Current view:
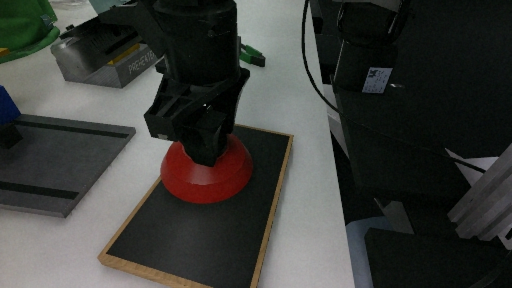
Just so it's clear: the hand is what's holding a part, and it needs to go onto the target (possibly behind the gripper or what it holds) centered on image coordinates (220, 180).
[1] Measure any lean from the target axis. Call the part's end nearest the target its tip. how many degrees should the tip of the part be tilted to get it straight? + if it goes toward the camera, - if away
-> +4.7°
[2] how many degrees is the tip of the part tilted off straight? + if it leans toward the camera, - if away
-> -4.7°
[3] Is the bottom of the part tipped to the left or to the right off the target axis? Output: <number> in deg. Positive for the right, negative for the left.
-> -0.2
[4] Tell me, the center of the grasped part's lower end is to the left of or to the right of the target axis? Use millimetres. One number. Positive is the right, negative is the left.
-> -13
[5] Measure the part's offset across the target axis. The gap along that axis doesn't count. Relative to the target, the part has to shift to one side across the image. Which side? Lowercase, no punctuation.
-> right
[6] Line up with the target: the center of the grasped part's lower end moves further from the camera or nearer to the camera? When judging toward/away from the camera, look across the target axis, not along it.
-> nearer
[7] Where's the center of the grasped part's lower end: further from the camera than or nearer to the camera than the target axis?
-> further
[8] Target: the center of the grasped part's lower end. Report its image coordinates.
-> (207, 164)
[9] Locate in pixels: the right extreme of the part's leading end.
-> (252, 160)
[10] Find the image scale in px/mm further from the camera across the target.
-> 0.6
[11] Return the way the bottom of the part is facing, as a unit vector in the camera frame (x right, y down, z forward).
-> [-0.07, 0.71, 0.70]
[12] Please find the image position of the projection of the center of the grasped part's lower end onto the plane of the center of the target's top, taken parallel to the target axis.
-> (208, 172)
